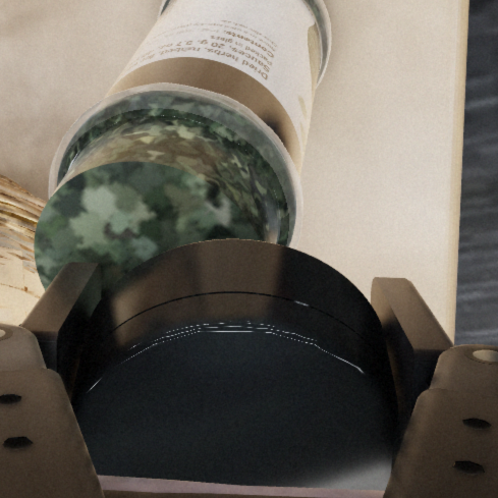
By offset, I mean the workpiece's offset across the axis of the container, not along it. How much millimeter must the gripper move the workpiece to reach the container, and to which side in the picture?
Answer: 18.6 mm to the left
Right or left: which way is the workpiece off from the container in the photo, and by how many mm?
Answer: Right, 18.6 mm
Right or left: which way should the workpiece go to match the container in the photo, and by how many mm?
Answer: Left, 18.6 mm
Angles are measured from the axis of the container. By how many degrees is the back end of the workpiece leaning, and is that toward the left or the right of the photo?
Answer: 9°, toward the right.
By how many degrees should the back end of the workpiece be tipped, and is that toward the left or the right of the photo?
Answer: 9°, toward the left.
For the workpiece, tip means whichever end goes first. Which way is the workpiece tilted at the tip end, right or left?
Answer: Left
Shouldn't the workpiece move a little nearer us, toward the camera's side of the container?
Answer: Yes
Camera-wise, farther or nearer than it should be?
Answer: Farther
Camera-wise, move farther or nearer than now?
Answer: Nearer
